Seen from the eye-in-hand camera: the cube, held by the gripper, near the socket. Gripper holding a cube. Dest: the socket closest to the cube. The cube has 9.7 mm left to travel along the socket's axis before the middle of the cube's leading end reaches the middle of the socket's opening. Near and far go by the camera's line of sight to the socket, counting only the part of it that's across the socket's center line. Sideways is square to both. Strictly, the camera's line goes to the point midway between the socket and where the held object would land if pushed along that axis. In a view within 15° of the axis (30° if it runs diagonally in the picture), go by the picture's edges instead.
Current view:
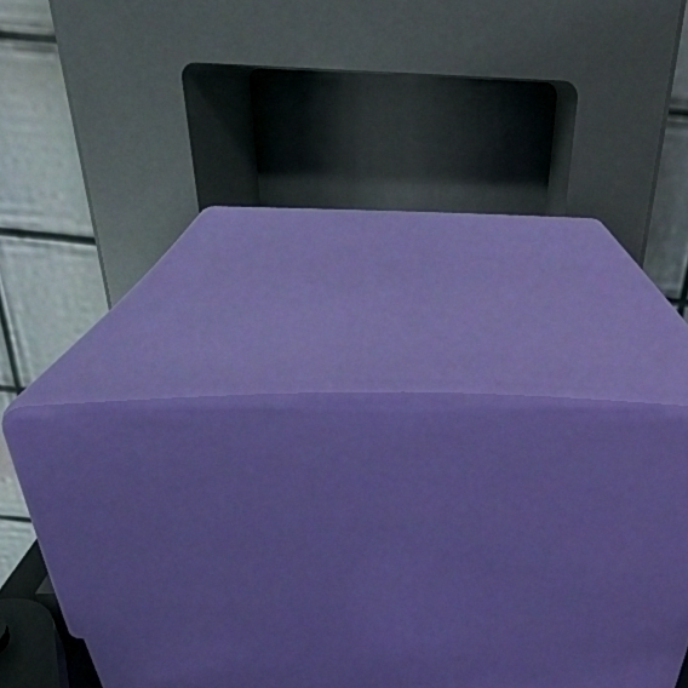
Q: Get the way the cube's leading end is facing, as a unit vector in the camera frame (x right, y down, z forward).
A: [-0.08, -0.53, 0.85]

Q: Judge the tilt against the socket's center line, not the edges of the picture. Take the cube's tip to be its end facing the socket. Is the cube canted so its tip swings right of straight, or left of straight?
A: Left

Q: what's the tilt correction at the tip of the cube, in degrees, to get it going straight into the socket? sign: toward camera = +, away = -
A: -4°

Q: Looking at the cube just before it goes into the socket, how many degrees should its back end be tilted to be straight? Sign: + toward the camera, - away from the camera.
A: +4°

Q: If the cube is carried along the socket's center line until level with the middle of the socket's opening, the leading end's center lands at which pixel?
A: [411, 362]

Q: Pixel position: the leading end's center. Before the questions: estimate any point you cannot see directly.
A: [407, 380]

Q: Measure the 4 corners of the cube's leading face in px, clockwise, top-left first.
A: [200, 201], [603, 216], [557, 510], [249, 513]

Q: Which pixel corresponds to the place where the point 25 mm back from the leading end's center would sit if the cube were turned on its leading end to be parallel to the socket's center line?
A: [391, 439]

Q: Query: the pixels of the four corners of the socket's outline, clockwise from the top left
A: [179, 58], [579, 81], [541, 428], [223, 412]

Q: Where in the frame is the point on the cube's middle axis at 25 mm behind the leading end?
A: [405, 453]

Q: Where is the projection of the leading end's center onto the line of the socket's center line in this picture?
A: [374, 277]

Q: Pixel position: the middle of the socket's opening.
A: [381, 265]

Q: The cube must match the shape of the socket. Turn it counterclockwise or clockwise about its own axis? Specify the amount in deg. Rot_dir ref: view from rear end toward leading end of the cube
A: 0 degrees

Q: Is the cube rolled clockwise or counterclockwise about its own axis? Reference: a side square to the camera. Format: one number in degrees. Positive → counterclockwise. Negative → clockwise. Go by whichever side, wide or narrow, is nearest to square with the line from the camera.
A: 1

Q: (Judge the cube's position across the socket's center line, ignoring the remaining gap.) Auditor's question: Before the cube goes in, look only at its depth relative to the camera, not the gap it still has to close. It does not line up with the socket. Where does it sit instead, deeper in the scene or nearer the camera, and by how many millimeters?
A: Deeper in the scene, 17.5 mm

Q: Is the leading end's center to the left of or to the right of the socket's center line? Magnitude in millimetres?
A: 12.9 mm right

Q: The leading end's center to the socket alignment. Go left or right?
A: left
